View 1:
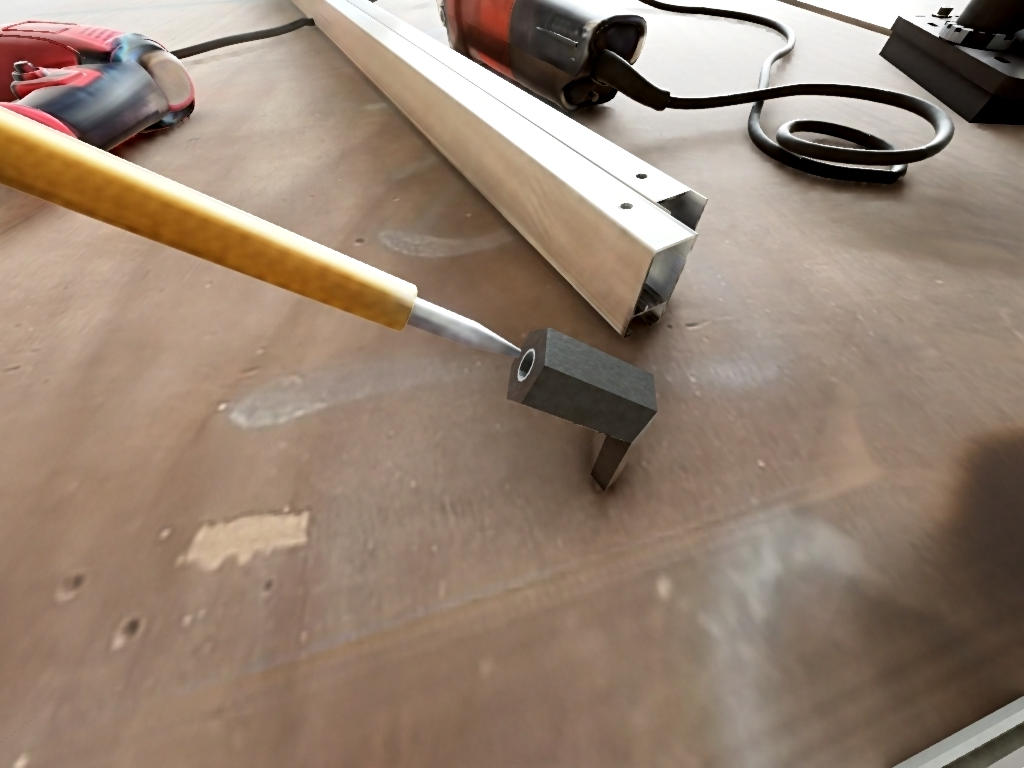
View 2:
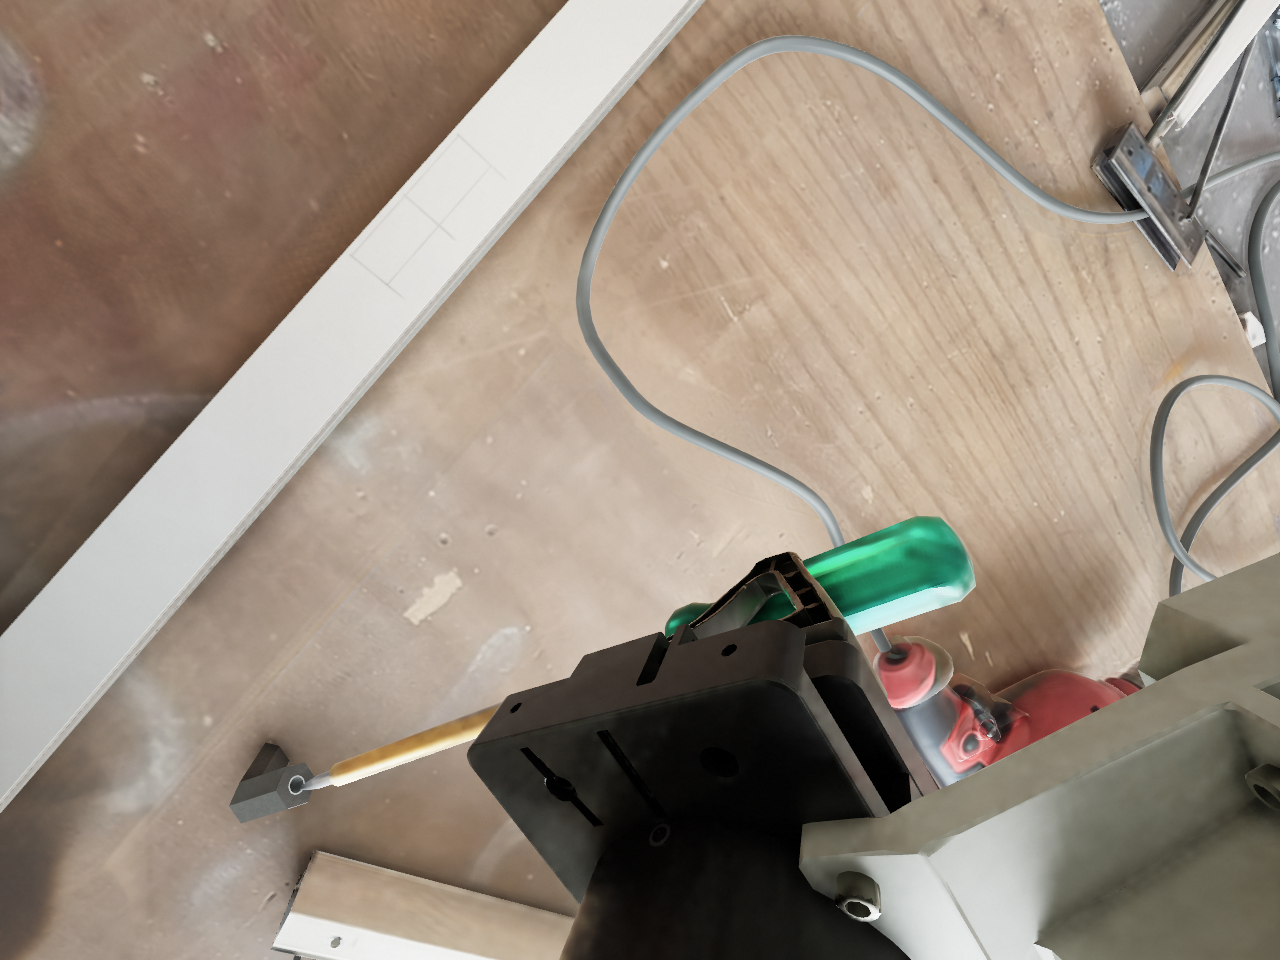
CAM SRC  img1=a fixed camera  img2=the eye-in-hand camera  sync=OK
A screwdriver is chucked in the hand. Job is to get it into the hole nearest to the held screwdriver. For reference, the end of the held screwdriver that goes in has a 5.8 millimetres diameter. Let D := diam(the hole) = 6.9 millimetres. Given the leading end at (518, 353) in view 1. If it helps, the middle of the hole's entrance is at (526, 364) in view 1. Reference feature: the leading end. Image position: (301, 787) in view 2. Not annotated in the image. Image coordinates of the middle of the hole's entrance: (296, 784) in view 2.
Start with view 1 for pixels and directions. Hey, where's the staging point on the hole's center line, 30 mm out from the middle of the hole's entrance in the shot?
(396, 312)

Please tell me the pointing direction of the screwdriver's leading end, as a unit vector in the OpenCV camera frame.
[0.86, 0.31, 0.41]

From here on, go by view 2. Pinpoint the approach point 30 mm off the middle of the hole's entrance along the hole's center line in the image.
(344, 769)

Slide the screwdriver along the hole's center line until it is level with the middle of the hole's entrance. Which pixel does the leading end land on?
(298, 788)

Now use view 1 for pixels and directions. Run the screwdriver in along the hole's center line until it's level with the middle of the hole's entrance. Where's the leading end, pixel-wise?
(527, 357)

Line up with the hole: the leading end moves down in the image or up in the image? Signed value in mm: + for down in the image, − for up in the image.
1.8

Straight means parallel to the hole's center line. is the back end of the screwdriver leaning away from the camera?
no

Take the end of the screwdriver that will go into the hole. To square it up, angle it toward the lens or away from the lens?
Toward the lens

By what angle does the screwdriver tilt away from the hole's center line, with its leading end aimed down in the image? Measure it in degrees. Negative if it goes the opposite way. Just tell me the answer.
-0.5

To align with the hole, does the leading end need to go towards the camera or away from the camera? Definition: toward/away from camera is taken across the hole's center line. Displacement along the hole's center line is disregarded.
Towards

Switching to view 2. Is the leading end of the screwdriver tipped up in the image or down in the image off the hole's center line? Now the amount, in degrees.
1.4° down

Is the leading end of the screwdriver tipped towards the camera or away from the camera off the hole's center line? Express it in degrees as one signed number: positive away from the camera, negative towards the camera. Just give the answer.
4.7

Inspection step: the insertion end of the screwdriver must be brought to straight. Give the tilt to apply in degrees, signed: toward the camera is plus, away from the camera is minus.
4.7°
